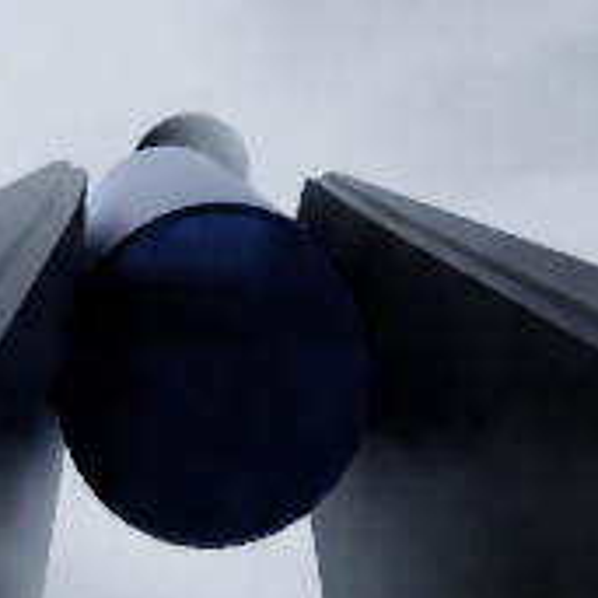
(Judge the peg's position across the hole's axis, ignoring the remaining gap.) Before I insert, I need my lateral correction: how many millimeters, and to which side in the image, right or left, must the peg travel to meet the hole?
3.6 mm, right

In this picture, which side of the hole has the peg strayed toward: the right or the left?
It has strayed toward the left.

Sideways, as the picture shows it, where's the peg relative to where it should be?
Too far left

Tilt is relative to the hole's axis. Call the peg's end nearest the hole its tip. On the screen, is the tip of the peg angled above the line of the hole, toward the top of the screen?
No

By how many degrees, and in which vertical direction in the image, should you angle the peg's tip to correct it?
5° up

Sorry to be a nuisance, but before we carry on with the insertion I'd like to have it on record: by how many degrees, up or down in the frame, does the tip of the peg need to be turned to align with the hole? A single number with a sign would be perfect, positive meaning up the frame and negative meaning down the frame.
+5°

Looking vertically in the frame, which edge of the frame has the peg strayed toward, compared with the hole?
The top edge

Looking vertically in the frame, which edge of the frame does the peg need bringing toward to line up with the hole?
The bottom edge

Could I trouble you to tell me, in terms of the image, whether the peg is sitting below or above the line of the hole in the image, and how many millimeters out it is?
Above, 0.8 mm

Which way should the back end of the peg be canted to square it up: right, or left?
It should be canted left.

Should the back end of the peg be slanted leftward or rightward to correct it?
It should be slanted leftward.

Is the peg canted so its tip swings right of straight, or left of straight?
Left
